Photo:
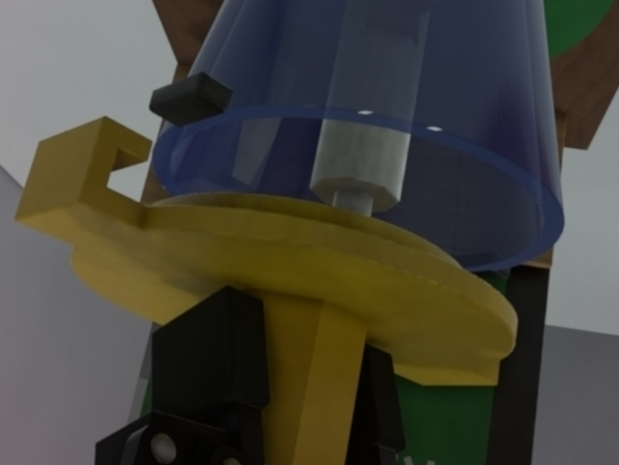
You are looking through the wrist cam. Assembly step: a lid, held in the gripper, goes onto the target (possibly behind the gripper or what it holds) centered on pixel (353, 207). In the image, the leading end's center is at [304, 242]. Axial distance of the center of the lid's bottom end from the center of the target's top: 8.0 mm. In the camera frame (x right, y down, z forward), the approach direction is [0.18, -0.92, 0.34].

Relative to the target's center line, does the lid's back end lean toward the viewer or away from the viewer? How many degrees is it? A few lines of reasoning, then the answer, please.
If it were straight, the lid would be seen about 72° from end-on
It's seen about 71° from end-on
Its back end leans 72 - 71 = 1° toward the viewer, so its leading end points away from the viewer
Answer: Toward, 1°

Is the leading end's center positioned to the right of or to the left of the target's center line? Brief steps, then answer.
Leading end at [304, 242], target at [353, 207]
Gap along the axis ≈ 8.0 mm
Pushed straight on, it lands at [313, 197]
Its miss has a component of 40.7 px to the left
Scale that way ≈ 6.08 px/mm
Offset = 40.7 / 6.08 = 6.7 mm
Answer: Left
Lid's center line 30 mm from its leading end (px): [267, 429]
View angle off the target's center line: 69°
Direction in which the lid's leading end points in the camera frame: [0.18, -0.92, 0.34]
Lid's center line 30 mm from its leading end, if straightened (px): [267, 429]
